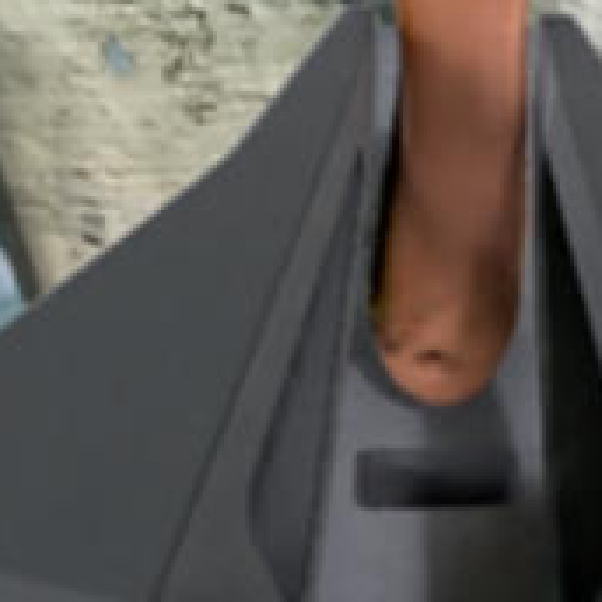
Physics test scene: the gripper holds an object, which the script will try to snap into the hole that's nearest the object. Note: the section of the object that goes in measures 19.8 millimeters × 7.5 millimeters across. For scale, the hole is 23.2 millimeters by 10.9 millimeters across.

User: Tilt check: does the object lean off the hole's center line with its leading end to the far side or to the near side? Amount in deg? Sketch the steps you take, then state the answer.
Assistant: If it were straight, the object would be seen about 34° from end-on
It's seen about 34° from end-on
Its back end leans 34 - 34 = 0°
So: 0 deg
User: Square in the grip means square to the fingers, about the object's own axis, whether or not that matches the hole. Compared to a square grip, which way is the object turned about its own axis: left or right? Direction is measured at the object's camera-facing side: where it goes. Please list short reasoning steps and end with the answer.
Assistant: Across its leading end, its midline runs from (414, 386) to (464, 392)
Square in the fingers, that would run from (414, 388) to (464, 390)
So it's rolled about 6° left
So: left
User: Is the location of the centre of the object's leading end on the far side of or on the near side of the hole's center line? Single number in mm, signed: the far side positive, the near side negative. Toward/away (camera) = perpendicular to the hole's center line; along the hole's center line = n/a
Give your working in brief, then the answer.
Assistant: Leading end at (439, 389), hole at (437, 477)
Gap along the axis ≈ 5.6 mm
Pushed straight in, it lands at (438, 408)
Its miss has a component of 68.5 px to the far side
Scale that way ≈ 5.49 px/mm
Offset = 68.5 / 5.49 = 12.5 mm
So: +12.5
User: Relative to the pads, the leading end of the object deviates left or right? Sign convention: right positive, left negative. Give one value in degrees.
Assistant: 0
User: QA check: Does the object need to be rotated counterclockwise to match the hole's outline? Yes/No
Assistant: Yes
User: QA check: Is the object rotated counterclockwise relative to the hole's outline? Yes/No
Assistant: No
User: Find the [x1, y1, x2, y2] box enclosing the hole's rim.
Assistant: [352, 444, 523, 510]
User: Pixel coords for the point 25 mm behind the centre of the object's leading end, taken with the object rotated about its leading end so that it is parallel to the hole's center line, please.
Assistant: (444, 286)
